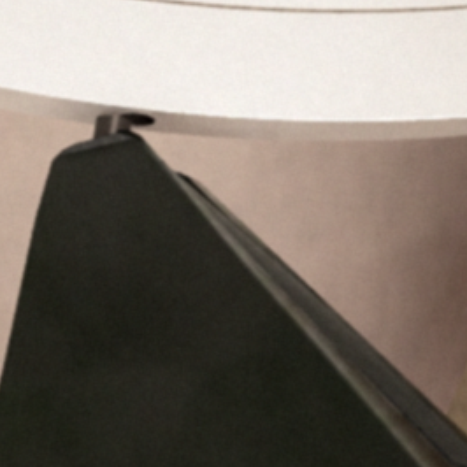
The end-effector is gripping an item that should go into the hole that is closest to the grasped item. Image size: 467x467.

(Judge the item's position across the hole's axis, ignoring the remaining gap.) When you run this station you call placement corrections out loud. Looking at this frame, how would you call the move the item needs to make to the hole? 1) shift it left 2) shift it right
2

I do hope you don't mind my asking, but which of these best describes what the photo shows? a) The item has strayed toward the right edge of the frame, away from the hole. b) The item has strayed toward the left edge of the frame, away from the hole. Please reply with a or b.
b

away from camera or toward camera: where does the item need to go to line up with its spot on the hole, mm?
away from camera, 2.2 mm

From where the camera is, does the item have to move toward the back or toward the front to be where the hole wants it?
back
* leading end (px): (113, 121)
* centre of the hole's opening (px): (136, 119)
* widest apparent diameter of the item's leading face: 36 px
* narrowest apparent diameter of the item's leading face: 12 px
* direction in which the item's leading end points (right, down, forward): [0.13, -0.94, 0.32]
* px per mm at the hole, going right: 8.5
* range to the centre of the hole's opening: 14.7 cm
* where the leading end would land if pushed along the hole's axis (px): (114, 111)
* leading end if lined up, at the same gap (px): (135, 129)
